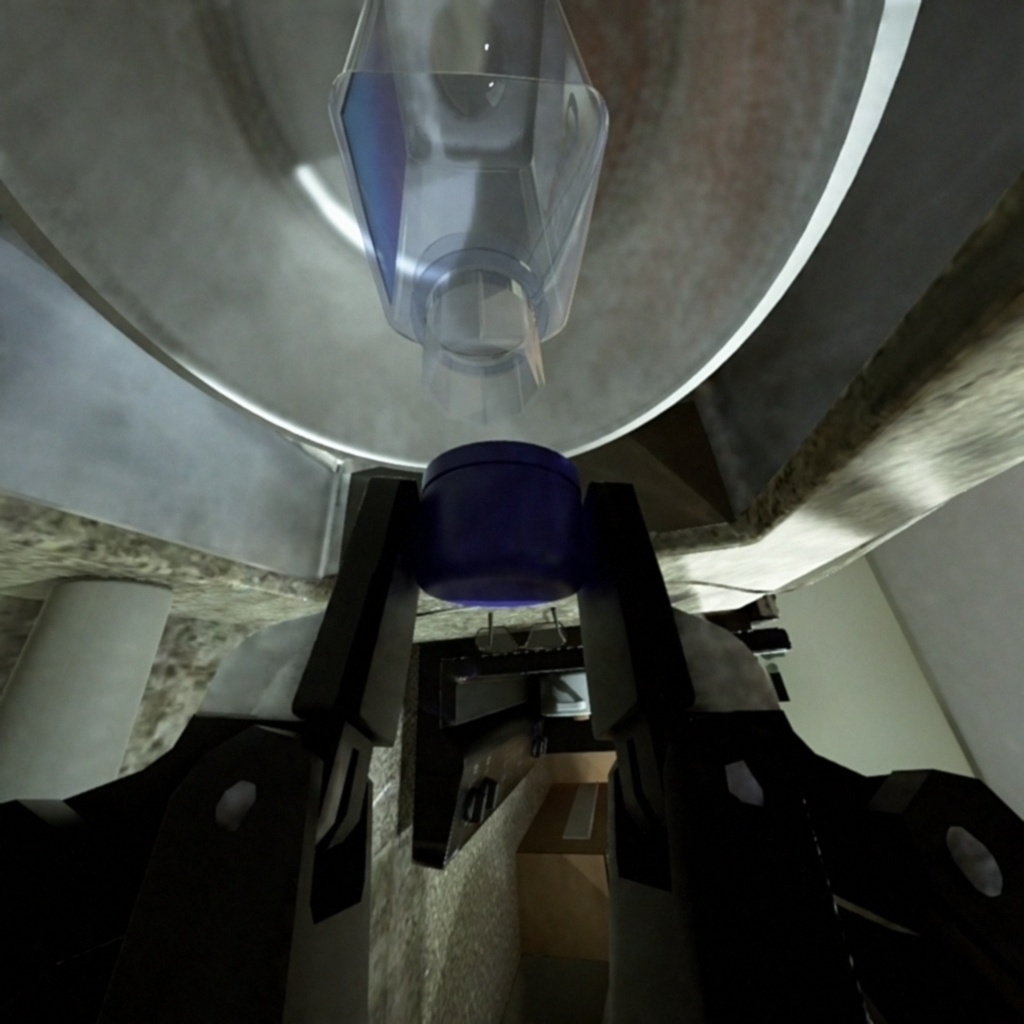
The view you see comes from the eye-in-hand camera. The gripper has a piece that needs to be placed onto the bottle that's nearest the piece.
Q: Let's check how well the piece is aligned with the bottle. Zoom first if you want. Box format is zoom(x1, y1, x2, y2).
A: zoom(280, 260, 700, 680)
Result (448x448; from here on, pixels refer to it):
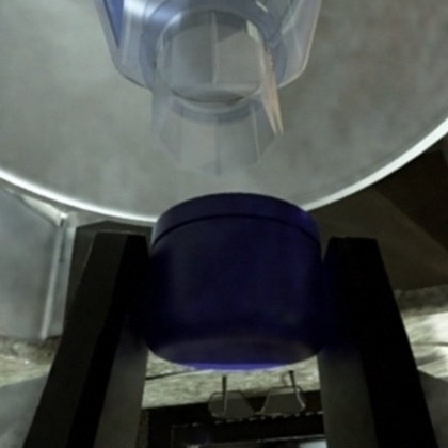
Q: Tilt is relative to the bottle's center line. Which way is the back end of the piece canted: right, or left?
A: It's canted left.
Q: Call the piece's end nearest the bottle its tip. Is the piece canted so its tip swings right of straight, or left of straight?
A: Right
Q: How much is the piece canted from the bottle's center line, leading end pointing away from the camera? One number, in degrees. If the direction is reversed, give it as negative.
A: 0.6
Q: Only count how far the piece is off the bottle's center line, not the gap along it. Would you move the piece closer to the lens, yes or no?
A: Yes
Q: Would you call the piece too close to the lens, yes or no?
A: No
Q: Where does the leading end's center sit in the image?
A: (236,242)
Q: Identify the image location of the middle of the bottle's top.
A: (217,136)
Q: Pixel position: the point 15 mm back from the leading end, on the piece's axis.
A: (236,316)
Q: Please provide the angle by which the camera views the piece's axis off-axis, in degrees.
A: 60.7
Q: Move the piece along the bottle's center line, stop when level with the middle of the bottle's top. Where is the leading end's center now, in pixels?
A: (230,157)
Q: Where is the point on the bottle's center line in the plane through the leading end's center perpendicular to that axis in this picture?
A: (222,225)
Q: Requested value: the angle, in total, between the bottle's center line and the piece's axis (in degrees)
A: 3.5
